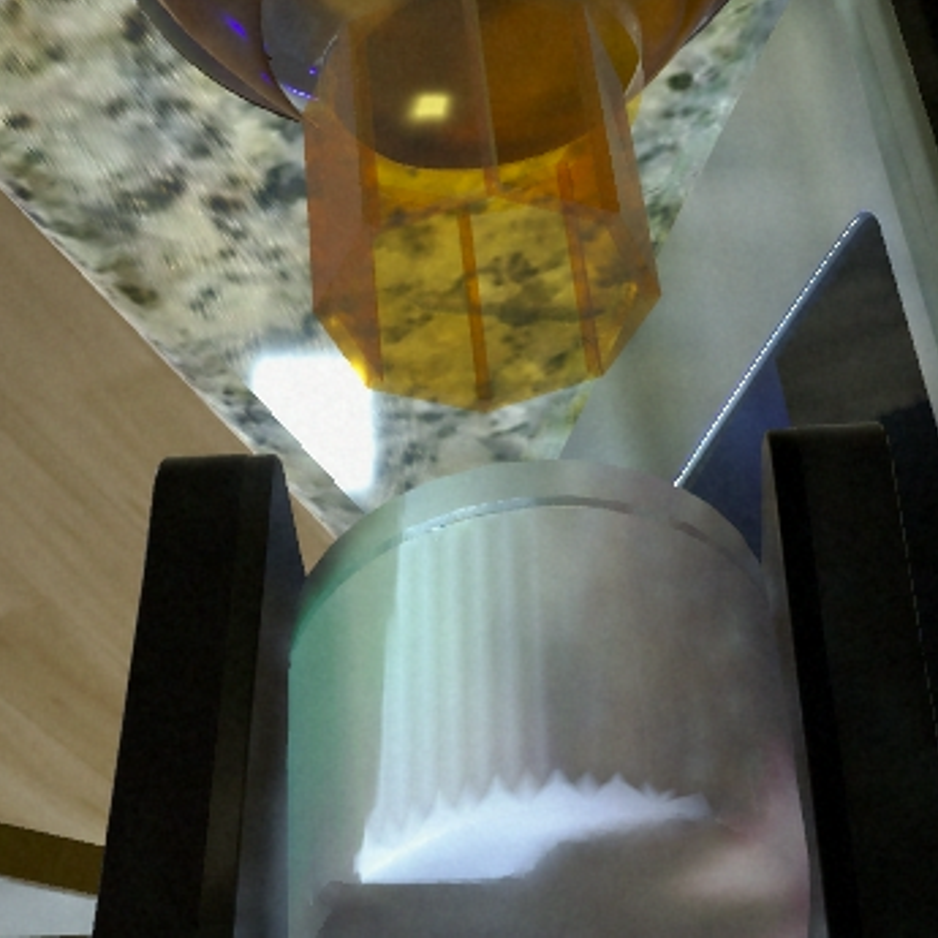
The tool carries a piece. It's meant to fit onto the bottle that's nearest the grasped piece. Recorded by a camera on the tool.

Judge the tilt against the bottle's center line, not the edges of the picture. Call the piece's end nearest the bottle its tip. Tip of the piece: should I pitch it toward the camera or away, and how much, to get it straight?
Toward, 10.1°

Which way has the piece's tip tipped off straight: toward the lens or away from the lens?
Away from the lens, by 10.1°.

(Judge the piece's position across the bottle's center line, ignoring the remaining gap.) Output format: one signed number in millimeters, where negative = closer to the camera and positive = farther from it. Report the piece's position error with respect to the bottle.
-6

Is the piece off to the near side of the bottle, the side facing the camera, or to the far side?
near
